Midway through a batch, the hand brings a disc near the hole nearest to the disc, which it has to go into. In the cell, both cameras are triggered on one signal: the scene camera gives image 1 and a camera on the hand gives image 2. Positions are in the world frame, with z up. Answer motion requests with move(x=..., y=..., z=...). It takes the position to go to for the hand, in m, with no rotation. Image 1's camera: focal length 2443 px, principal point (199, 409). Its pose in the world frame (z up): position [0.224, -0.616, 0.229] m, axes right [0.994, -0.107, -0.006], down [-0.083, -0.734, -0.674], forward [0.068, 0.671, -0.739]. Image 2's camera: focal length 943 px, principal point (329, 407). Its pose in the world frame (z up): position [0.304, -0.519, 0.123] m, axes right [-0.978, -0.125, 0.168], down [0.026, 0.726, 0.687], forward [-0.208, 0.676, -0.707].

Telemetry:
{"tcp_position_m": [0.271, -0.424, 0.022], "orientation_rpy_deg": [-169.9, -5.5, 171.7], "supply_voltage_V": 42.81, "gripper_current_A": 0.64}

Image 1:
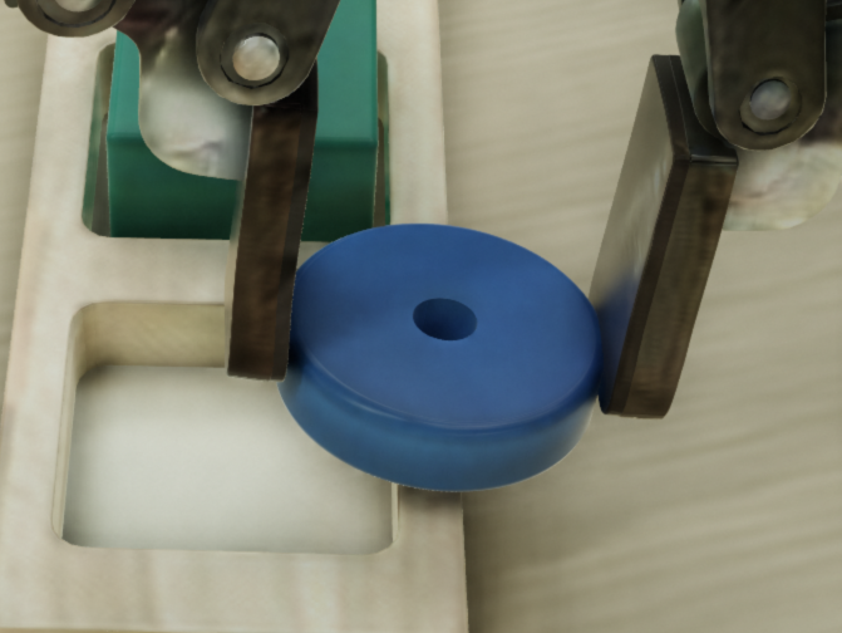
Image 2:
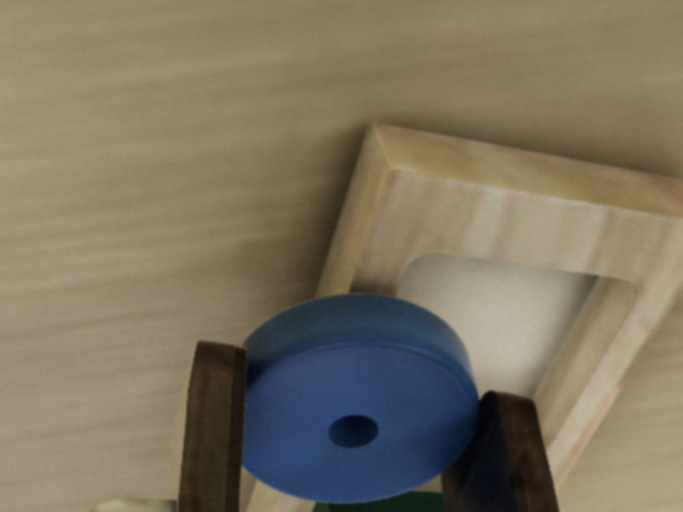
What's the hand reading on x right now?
0.271
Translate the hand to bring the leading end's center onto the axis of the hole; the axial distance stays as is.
move(x=0.247, y=-0.424, z=0.022)
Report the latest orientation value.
[-169.9, -5.5, 171.7]
